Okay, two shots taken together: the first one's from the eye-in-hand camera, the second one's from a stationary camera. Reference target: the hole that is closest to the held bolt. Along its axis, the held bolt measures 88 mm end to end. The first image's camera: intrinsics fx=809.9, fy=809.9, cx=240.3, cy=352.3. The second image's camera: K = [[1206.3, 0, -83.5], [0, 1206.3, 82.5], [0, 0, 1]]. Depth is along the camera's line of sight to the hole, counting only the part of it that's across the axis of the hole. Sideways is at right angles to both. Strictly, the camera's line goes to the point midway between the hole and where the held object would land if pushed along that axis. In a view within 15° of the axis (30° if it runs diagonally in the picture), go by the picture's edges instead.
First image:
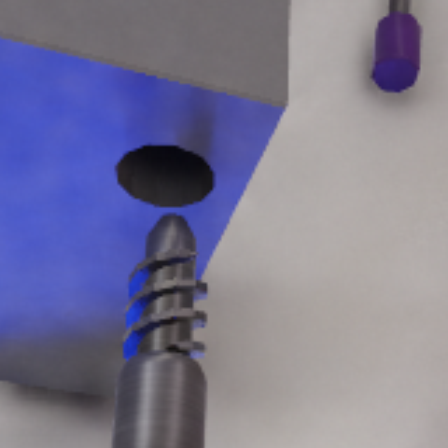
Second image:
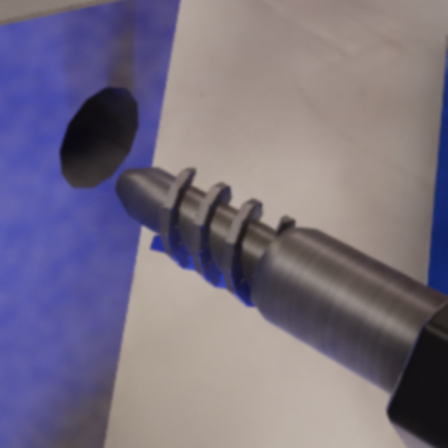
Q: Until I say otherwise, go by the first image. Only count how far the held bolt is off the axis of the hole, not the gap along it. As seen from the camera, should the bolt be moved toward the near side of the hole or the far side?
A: near

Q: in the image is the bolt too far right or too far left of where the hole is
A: too far right

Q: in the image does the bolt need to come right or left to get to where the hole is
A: left
